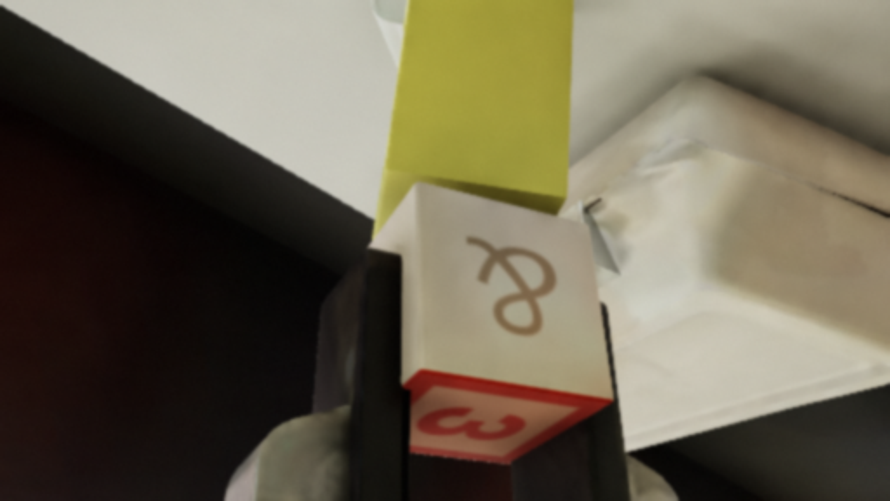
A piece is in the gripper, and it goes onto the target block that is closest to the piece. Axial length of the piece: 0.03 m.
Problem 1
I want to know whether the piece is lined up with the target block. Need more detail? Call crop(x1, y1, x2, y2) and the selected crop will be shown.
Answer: crop(320, 40, 720, 440)
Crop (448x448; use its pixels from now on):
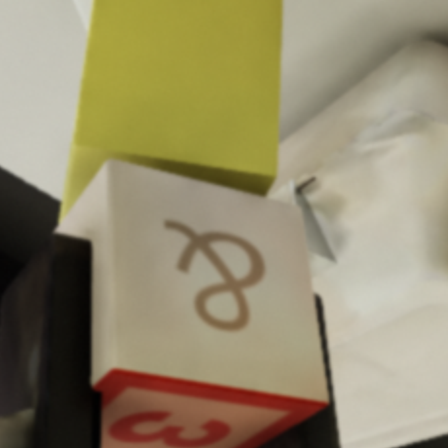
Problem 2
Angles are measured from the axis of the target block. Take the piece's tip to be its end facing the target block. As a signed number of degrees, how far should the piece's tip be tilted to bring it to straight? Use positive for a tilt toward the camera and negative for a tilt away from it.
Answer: +5°
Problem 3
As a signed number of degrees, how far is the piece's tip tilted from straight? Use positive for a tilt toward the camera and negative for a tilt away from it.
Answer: -5°
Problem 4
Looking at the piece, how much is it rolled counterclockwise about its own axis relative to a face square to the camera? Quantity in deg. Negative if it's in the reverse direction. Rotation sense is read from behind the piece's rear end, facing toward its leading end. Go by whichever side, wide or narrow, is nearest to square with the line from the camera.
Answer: -28
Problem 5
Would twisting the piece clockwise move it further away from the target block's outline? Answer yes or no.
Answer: Yes
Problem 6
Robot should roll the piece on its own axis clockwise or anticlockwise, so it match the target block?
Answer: anticlockwise
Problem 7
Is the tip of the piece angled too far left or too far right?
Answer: Too far left
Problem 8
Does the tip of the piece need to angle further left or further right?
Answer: Further right
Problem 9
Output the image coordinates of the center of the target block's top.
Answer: [159, 208]
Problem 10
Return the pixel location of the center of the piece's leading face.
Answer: [160, 234]
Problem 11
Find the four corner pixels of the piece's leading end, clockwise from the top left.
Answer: [107, 154], [303, 204], [201, 297], [28, 263]
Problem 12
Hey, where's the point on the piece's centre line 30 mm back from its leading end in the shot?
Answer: [170, 430]
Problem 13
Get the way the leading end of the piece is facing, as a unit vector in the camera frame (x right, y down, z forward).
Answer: [-0.03, -0.85, 0.52]
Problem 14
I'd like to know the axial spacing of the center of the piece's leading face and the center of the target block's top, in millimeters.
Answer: 4.4 mm
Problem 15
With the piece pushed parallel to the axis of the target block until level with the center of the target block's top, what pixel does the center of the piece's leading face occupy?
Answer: [162, 208]
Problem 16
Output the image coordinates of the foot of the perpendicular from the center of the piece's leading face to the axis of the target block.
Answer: [156, 235]
